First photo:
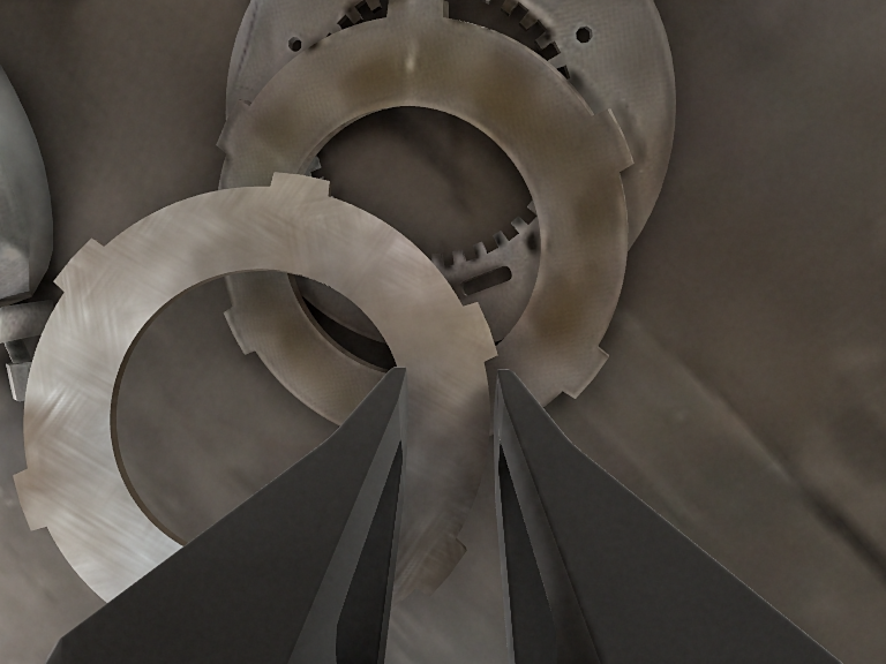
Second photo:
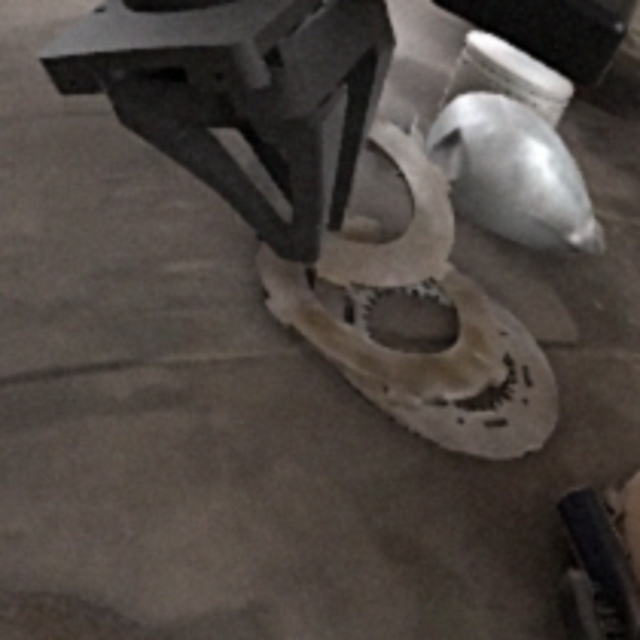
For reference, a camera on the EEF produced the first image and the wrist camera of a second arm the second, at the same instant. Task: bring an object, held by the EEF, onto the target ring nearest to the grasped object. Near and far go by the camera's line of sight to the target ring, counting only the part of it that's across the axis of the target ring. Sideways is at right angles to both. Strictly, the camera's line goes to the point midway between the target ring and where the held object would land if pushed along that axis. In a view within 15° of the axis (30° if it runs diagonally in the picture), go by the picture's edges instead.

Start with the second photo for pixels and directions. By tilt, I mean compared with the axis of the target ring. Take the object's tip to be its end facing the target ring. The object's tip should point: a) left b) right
b
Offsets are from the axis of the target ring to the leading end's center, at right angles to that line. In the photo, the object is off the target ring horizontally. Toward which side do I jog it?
The right side
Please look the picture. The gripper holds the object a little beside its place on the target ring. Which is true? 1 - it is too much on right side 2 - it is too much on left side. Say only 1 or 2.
2
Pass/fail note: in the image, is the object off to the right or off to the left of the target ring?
Off to the left
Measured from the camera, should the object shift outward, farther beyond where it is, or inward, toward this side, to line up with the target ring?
Inward
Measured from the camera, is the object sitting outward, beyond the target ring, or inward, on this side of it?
Outward
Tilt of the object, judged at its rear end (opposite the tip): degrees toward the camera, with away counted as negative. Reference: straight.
16°
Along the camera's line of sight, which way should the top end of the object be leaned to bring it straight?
Away from the camera
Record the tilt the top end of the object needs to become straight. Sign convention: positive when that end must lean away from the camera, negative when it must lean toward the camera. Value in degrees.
16°
